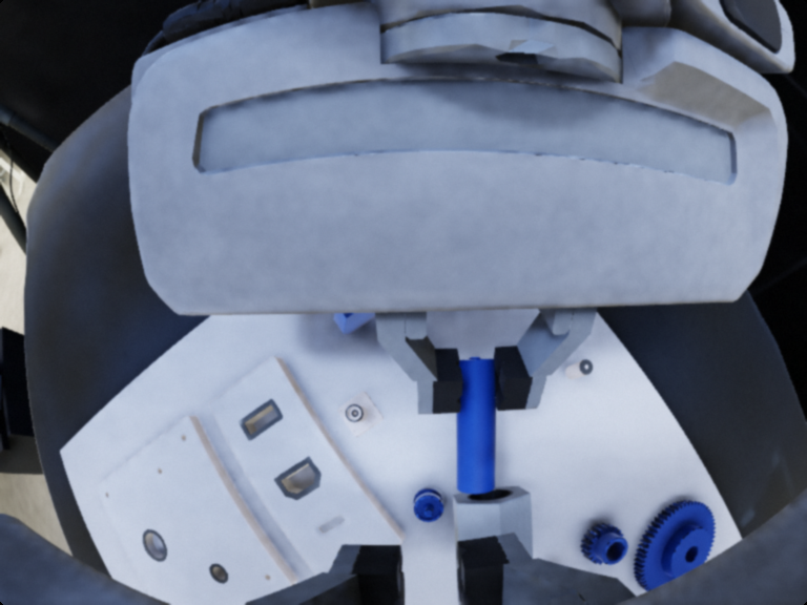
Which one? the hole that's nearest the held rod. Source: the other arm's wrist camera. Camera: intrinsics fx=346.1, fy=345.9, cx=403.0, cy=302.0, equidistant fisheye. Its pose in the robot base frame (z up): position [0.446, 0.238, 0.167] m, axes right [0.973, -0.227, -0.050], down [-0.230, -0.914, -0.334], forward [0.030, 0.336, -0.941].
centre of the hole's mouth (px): [490, 494]
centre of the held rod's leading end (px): [475, 488]
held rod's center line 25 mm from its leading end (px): [476, 425]
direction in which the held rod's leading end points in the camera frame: [0.01, 0.98, -0.18]
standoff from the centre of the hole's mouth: 4.1 mm
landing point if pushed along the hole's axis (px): [476, 498]
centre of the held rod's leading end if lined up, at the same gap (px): [489, 484]

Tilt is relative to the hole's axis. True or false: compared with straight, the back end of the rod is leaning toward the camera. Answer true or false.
true

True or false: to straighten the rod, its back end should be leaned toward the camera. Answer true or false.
false

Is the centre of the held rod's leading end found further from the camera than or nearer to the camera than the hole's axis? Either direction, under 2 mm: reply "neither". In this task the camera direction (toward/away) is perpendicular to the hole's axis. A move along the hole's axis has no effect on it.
nearer

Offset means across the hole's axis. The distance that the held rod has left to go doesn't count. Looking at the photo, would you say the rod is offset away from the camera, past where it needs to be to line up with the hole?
No

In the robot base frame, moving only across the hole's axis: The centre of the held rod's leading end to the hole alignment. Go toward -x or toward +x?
+x

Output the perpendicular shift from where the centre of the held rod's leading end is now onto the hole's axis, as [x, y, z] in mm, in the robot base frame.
[6.0, -1.0, -3.7]

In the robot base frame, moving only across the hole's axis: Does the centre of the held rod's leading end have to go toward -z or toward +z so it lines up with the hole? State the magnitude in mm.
-z, 3.7 mm

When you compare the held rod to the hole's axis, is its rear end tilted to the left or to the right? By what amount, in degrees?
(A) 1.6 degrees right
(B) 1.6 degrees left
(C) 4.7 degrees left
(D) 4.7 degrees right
D

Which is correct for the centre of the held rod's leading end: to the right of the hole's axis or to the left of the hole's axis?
left

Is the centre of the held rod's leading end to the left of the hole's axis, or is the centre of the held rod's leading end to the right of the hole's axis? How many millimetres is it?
left, 5.4 mm

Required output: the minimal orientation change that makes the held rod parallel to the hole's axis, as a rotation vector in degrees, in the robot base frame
[-9, 1, 3]
